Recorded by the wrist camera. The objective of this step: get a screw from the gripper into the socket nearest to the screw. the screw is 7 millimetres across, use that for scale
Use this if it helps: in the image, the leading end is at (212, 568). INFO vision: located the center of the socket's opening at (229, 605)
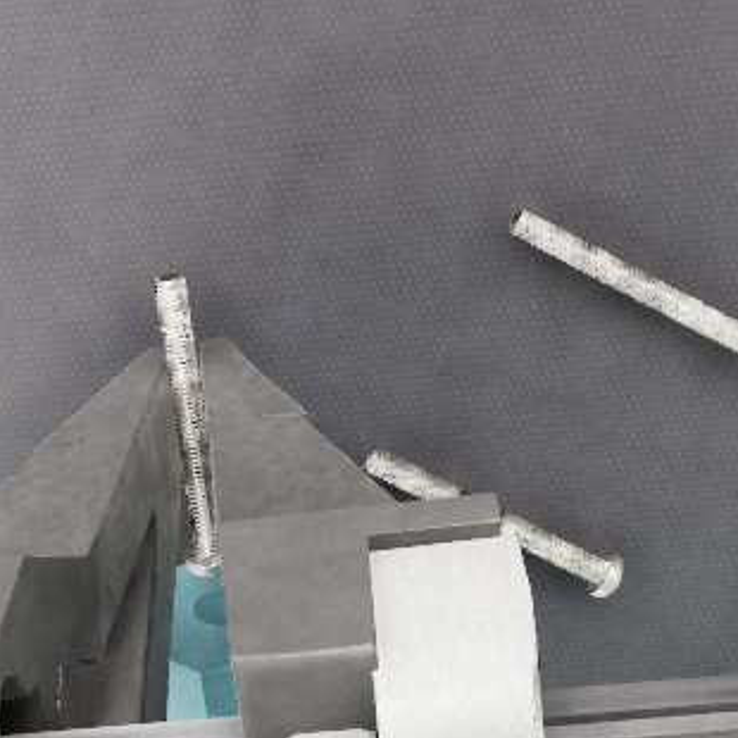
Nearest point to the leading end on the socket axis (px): (224, 572)
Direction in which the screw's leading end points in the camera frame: [0.12, 0.90, 0.41]
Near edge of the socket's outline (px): (233, 624)

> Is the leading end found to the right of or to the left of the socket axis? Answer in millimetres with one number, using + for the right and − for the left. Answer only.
-1.5
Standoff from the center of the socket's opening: 5.0 mm
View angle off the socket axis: 59 degrees
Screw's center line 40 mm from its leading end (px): (171, 296)

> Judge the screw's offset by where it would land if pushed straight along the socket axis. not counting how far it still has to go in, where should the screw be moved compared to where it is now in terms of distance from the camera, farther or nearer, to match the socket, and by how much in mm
nearer, 1.5 mm

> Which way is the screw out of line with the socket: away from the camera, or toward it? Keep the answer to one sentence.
It is out of line away from the camera.

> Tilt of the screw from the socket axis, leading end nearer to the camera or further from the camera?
Further
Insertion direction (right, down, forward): [0.13, 0.92, 0.36]
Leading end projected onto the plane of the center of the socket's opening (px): (217, 601)
